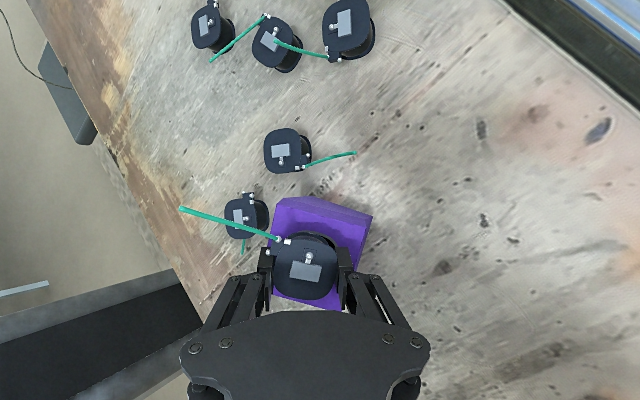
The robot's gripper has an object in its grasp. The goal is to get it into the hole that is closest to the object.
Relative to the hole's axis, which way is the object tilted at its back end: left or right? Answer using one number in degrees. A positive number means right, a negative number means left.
9
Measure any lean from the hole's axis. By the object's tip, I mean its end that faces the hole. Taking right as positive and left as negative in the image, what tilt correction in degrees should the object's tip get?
9°
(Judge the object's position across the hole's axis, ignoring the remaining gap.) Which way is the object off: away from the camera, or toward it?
toward
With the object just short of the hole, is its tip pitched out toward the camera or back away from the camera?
Back away from the camera
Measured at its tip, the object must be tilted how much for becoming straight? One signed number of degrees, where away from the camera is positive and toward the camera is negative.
-4°
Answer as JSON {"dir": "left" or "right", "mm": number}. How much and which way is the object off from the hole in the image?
{"dir": "left", "mm": 4.2}
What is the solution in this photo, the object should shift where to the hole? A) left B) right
B
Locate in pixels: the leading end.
x=304, y=256
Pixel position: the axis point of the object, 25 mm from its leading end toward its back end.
x=305, y=273
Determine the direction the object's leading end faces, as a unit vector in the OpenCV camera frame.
[-0.08, -0.19, 0.98]
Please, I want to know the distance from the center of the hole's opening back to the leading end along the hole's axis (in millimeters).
5.5
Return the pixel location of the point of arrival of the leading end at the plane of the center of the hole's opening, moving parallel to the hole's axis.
x=305, y=252
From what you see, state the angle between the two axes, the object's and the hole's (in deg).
10
